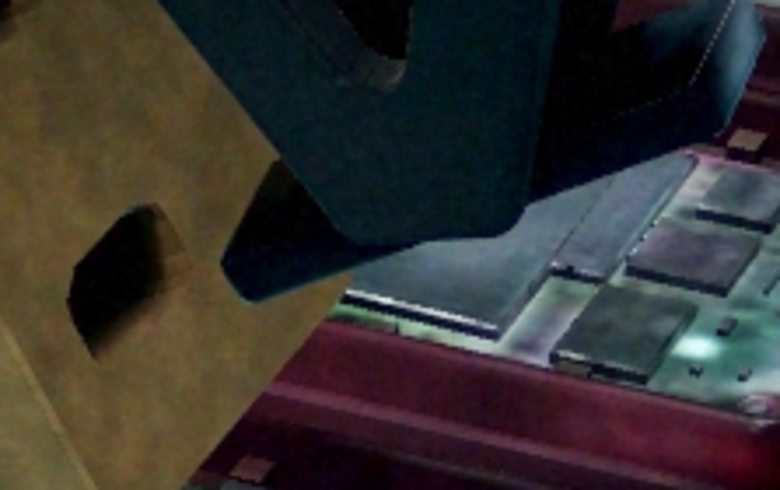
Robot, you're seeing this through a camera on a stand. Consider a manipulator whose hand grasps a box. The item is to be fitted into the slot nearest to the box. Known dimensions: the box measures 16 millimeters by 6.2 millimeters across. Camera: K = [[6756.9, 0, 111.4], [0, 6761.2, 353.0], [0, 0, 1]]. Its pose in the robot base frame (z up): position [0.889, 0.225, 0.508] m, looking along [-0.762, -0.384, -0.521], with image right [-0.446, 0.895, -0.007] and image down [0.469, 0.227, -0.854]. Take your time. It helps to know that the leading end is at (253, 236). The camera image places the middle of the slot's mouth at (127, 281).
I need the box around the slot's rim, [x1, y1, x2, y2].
[69, 203, 190, 370]
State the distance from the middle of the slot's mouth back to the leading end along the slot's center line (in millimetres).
13.2 mm
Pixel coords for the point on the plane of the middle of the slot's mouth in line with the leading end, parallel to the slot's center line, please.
(125, 277)
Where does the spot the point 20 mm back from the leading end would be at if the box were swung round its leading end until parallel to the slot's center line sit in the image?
(454, 171)
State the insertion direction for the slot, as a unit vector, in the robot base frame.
[0.02, -0.86, -0.50]
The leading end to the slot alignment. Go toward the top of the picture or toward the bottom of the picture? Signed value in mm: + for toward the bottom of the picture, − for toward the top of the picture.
0.3
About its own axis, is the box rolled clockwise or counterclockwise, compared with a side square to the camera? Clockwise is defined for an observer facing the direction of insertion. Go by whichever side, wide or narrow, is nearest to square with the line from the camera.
counterclockwise
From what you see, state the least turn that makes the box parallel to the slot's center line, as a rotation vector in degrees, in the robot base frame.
[-1, 2, -3]
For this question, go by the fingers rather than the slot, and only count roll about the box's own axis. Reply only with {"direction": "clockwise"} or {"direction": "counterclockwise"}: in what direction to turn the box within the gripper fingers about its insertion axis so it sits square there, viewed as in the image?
{"direction": "clockwise"}
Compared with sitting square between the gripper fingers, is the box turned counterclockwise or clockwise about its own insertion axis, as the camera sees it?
Counterclockwise
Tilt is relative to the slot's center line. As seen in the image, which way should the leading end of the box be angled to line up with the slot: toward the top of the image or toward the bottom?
top
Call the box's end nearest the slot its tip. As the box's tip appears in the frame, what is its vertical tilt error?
Tip tilted down
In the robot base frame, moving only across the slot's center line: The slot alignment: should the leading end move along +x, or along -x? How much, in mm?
-x, 0.1 mm
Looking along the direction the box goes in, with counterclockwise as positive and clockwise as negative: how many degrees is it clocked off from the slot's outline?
7°
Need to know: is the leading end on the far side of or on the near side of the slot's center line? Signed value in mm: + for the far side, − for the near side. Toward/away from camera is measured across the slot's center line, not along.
-0.2
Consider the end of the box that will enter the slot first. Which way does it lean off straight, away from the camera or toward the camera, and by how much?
Toward the camera, 3°
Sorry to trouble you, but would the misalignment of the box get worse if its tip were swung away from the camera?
No
